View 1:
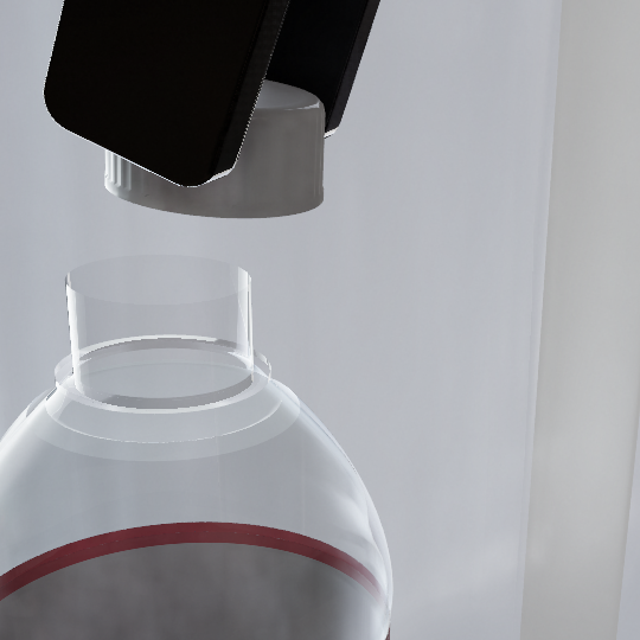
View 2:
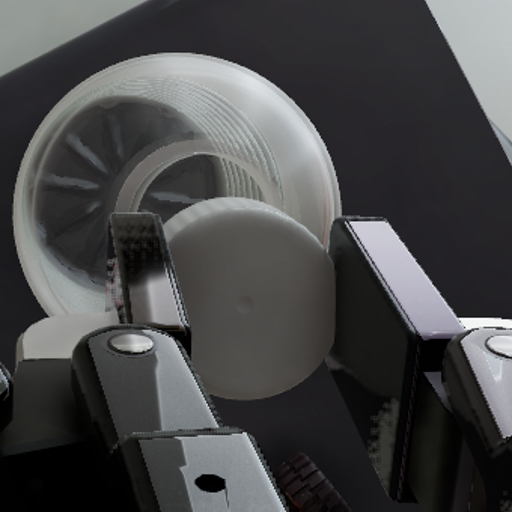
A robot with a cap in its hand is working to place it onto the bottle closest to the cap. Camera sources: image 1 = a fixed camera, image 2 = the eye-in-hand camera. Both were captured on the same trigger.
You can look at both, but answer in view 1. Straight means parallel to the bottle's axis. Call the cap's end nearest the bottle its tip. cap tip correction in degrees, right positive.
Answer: 2.1
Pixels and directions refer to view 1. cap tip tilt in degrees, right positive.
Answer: -2.1
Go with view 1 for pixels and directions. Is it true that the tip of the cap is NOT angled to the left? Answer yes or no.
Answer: no
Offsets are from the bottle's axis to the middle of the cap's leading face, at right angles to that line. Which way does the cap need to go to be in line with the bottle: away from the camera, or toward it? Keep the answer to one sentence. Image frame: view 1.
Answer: It needs to go away from the camera.
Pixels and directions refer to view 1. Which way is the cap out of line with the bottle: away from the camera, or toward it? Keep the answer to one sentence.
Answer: It is out of line toward the camera.
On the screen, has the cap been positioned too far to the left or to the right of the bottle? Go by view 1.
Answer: It has been positioned too far to the right.
